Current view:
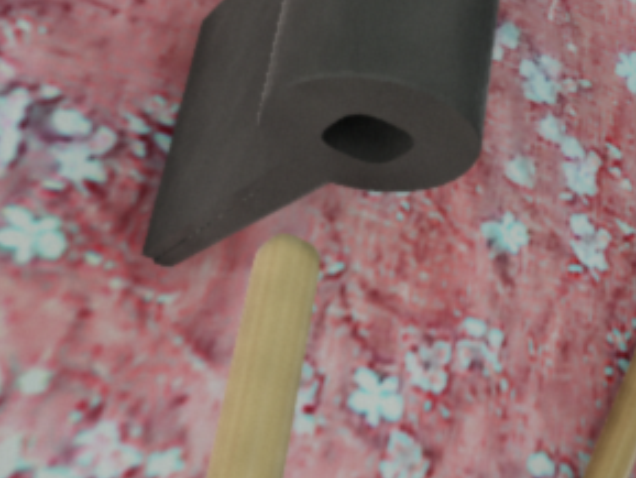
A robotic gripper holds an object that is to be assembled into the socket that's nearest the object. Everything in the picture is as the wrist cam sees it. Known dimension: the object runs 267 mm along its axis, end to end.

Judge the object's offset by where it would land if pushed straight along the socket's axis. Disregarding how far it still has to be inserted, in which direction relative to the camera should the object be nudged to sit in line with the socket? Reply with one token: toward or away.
away

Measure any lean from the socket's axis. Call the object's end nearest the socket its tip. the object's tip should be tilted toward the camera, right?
yes

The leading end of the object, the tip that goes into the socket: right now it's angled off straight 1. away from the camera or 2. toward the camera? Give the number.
1

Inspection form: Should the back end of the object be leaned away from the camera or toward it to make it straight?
The back end should be leaned 8° away from the camera.

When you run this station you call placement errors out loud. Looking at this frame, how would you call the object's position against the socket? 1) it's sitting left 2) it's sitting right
1

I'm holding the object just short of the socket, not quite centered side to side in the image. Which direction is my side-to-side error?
Leftward.

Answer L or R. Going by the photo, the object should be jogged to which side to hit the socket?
R
